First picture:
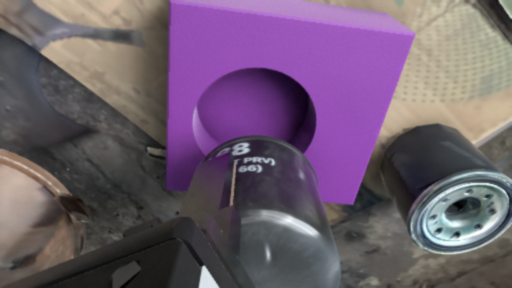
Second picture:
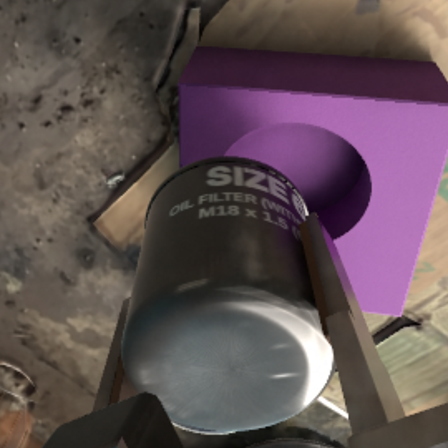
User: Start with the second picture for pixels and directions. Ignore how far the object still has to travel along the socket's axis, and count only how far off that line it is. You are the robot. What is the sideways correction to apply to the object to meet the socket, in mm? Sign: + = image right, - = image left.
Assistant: +26.4 mm

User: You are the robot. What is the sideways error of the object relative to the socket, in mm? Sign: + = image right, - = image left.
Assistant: -26.4 mm

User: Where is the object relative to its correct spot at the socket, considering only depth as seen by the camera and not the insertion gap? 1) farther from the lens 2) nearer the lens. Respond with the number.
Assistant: 1

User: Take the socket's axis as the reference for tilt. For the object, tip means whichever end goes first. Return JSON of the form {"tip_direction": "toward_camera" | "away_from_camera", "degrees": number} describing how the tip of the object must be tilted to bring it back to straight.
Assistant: {"tip_direction": "toward_camera", "degrees": 3}

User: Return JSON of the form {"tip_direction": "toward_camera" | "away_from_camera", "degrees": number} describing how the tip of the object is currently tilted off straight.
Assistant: {"tip_direction": "away_from_camera", "degrees": 3}

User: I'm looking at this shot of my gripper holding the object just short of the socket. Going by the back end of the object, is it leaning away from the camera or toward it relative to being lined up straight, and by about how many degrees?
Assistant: Toward the camera, 3°

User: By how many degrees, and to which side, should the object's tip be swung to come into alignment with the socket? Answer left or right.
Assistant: 8 degrees, right

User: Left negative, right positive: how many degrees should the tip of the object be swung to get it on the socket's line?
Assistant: 8°
